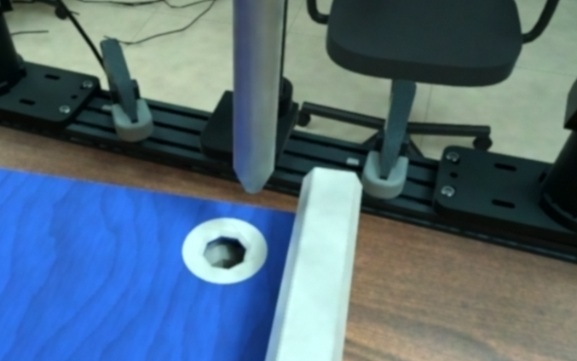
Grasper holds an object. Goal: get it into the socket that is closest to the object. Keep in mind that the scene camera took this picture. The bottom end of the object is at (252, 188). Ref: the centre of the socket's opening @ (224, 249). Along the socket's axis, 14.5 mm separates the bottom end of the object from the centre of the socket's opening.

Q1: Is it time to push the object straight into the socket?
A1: Not yet. Tilt the object's top 2.2° towards the camera, pivoting on its lower end. Move the object 0.0058 m left and 0.0034 m towards the camera. Then guide it straight in.
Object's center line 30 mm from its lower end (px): (257, 44)
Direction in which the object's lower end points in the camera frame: [0.02, 0.65, 0.76]
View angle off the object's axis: 48.0°
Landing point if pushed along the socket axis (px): (251, 237)
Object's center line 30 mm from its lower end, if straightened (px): (256, 48)
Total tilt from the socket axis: 2.2°
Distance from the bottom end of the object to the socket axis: 0.0067 m
